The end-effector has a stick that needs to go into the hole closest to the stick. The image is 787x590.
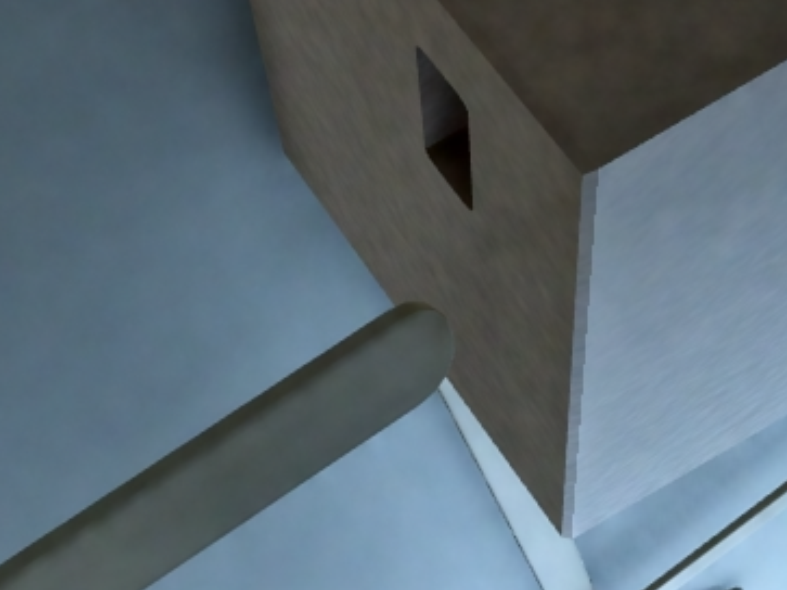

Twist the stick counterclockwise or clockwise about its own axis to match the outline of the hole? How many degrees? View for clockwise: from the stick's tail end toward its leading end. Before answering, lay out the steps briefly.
Across its leading end, its midline runs from (440, 324) to (455, 334)
Matched to the hole, that would run from (440, 321) to (455, 337)
So it's rolled about 21° counterclockwise
Answer: clockwise, 21 deg

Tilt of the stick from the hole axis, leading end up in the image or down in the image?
up

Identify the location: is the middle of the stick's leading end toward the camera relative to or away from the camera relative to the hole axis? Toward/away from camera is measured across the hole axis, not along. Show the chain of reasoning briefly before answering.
Leading end at (448, 329), hole at (445, 131)
Gap along the axis ≈ 3.2 mm
Pushed straight in, it lands at (499, 299)
Its miss has a component of 37.0 px away from the camera
Scale that way ≈ 5.09 px/mm
Offset = 37.0 / 5.09 = 7.3 mm
Answer: away

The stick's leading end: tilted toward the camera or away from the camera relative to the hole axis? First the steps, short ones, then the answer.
If it were straight, the stick would be seen about 78° from end-on
It's seen about 67° from end-on
Its tail end leans 78 - 67 = 11° toward the camera, so its leading end points away from the camera
Answer: away
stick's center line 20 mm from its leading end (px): (148, 527)
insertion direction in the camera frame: [0.87, -0.50, -0.02]
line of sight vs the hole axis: 75 deg
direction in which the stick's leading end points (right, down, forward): [0.82, -0.54, 0.18]
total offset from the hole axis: 11.6 mm
